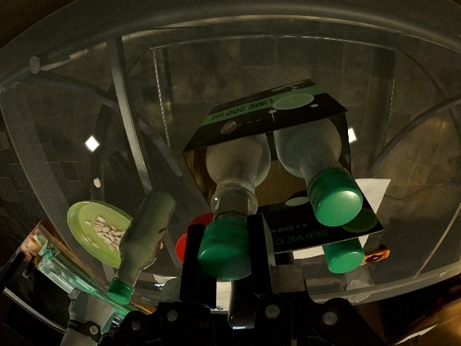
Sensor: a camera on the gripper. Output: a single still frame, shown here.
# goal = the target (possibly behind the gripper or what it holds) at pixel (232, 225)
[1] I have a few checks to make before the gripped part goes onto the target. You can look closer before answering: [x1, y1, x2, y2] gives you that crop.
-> [190, 190, 290, 290]
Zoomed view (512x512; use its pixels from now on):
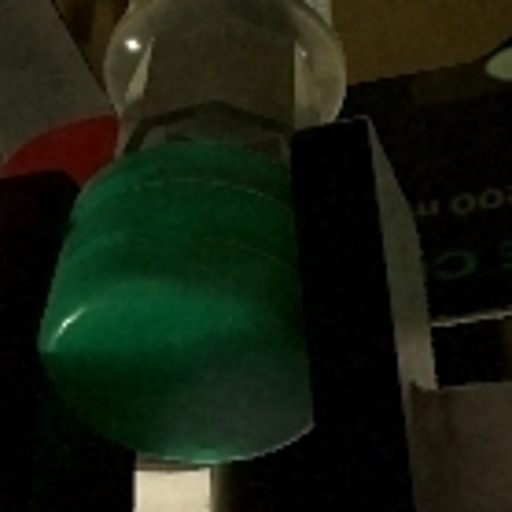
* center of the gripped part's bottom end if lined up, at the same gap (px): (209, 243)

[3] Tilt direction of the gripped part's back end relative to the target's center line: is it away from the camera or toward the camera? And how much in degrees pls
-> toward, 4°

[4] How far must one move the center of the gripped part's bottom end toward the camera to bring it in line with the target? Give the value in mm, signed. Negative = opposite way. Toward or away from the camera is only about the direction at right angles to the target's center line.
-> 0.2
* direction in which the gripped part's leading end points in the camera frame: [0.09, -0.47, 0.88]
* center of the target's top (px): (215, 178)
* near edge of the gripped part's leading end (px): (215, 139)
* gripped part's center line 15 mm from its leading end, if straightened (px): (192, 376)
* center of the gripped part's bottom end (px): (205, 244)
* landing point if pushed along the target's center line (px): (211, 180)
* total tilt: 4°
